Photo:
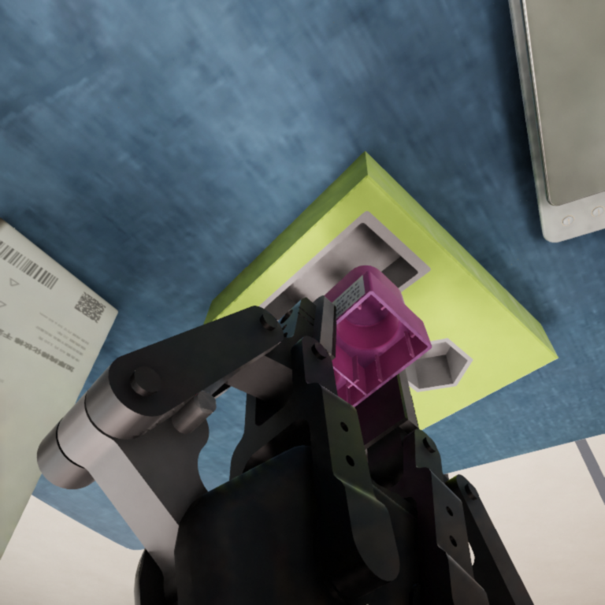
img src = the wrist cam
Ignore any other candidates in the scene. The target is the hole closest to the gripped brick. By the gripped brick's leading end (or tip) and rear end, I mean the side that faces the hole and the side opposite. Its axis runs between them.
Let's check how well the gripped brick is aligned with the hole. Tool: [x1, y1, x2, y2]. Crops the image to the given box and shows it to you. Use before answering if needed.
[200, 190, 480, 470]
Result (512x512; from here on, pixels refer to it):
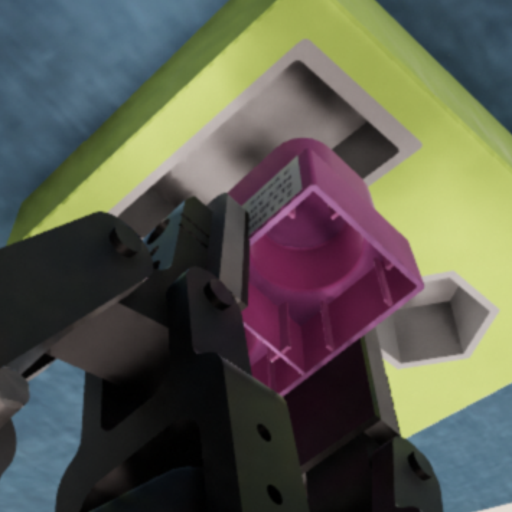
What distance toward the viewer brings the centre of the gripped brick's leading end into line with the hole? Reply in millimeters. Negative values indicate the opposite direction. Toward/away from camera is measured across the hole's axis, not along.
0
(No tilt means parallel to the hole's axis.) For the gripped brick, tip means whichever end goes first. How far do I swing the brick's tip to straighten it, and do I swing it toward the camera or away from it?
12.3°, toward the camera
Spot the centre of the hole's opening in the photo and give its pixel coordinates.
(251, 186)
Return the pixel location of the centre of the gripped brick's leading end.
(253, 243)
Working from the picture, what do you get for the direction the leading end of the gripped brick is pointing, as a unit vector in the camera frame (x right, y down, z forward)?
[0.07, -0.43, 0.90]
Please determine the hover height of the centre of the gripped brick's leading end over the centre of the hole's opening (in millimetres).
22
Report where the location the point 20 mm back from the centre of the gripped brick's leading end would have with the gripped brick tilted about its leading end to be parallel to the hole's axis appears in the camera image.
(252, 301)
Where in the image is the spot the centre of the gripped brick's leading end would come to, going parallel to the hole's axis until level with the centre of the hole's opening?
(253, 187)
